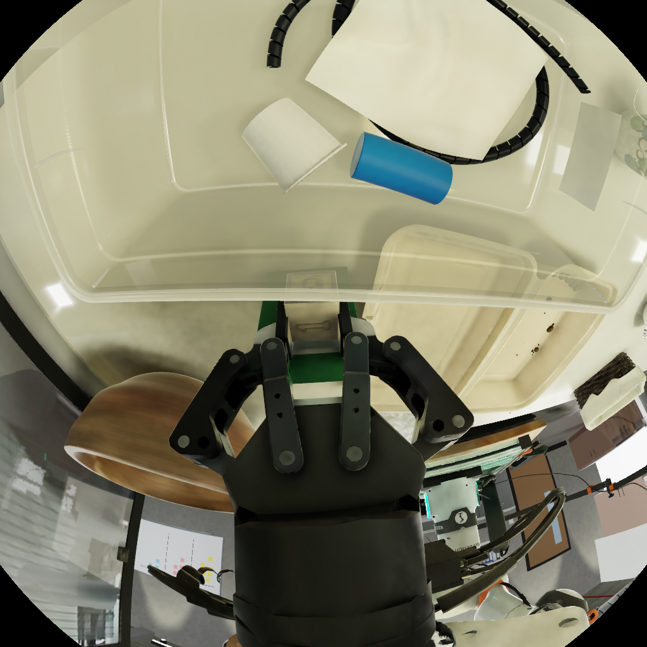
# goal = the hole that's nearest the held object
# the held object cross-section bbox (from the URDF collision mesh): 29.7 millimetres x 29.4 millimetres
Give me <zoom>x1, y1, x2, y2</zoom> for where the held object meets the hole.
<zoom>250, 270, 350, 370</zoom>
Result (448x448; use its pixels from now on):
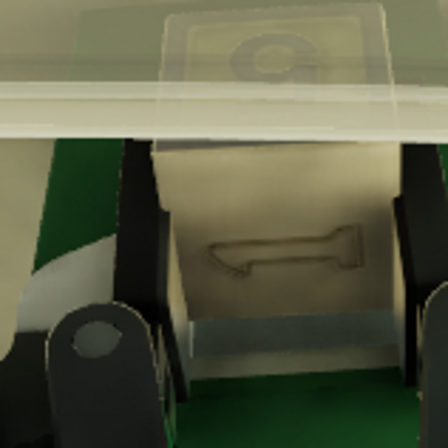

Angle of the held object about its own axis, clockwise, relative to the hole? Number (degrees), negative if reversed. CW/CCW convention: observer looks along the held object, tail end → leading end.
+0.4

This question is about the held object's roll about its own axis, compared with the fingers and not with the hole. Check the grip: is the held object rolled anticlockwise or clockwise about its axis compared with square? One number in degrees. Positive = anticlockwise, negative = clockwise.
-1.3

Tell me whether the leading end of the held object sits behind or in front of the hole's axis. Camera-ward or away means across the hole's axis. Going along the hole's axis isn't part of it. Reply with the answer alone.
behind

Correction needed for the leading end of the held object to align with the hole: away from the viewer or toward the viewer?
toward

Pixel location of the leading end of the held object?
[289, 240]

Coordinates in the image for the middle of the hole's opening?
[289, 264]

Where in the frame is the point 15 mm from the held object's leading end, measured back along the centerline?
[282, 161]

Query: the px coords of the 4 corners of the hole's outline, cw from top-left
[181, 196], [392, 182], [412, 343], [172, 358]

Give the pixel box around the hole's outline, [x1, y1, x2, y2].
[172, 182, 412, 358]

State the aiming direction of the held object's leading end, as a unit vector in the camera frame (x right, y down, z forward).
[0.04, 0.71, 0.70]

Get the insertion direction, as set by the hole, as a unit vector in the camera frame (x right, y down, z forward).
[0.05, 0.72, 0.70]

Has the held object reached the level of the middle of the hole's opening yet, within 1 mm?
no

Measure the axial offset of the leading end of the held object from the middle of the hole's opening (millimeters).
3.1 mm

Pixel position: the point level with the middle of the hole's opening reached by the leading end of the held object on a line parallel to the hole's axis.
[290, 256]
